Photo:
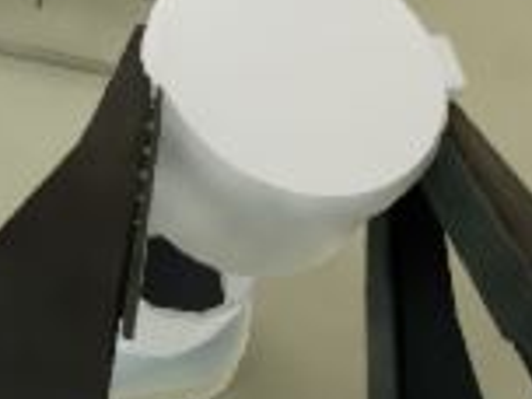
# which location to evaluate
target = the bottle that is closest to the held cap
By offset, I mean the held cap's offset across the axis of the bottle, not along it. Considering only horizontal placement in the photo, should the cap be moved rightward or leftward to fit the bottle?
It should be moved leftward.

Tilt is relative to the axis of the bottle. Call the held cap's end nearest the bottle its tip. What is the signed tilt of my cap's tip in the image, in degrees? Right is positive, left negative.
3.0°

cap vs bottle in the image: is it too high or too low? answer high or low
high

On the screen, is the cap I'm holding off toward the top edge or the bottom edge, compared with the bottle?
top

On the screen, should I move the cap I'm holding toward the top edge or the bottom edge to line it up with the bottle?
bottom
